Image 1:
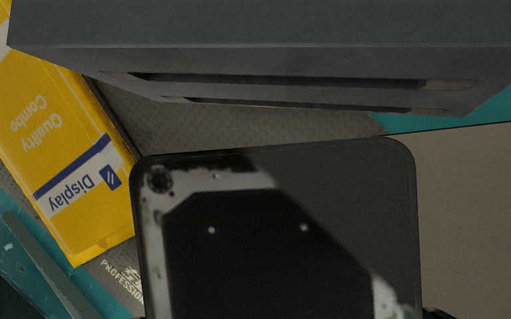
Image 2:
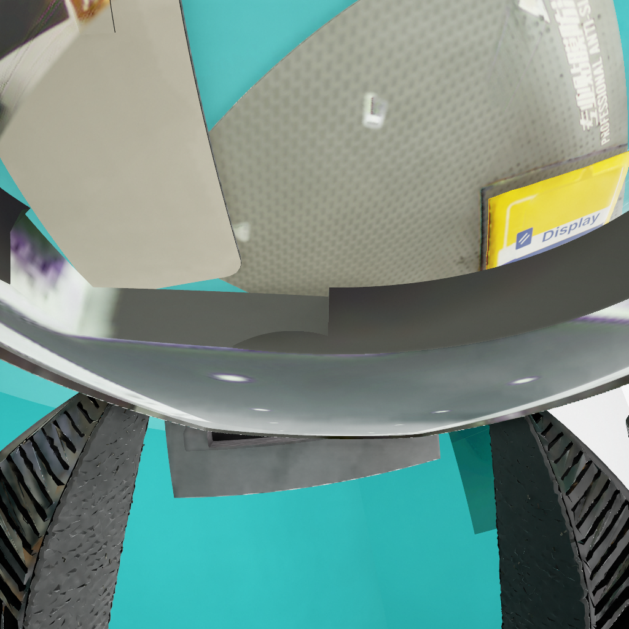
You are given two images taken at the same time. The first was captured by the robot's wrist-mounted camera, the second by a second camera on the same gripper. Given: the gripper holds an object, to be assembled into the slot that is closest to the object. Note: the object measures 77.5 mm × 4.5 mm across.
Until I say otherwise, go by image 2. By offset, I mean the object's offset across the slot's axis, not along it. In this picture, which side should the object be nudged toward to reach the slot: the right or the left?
It should be nudged toward the right.

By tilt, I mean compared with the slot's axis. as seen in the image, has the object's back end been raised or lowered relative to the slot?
it's been raised.

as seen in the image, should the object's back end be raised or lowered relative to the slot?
it should be lowered.

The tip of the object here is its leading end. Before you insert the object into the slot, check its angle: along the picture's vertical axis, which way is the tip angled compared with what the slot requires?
Down

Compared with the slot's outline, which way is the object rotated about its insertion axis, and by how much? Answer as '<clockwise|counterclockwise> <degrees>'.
clockwise 9

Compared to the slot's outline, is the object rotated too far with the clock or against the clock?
with

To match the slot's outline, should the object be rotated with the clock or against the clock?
against

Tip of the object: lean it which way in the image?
Left

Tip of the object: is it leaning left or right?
Right.

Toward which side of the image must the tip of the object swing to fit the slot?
Left
